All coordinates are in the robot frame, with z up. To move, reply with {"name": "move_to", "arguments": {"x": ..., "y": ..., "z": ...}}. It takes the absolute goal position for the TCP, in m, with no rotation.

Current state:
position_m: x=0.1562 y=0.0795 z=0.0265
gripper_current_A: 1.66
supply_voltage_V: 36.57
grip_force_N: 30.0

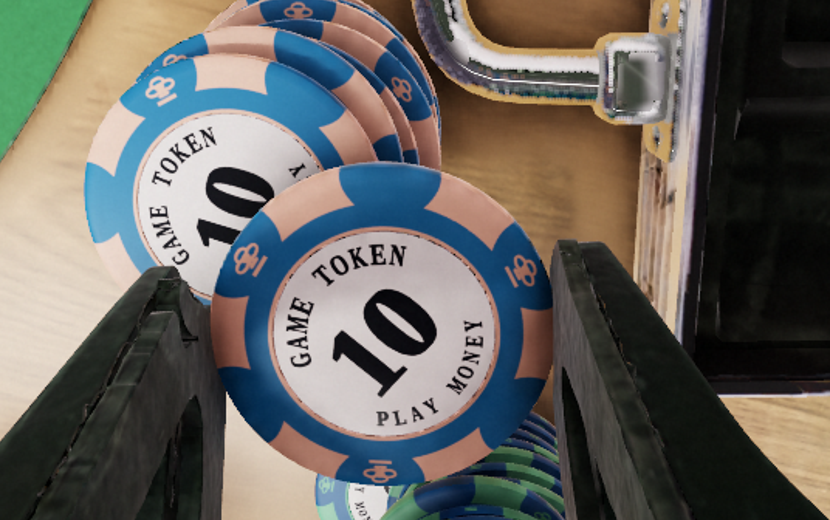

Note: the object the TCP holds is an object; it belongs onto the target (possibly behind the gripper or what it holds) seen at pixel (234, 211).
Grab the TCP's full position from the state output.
x=0.1562 y=0.0795 z=0.0265
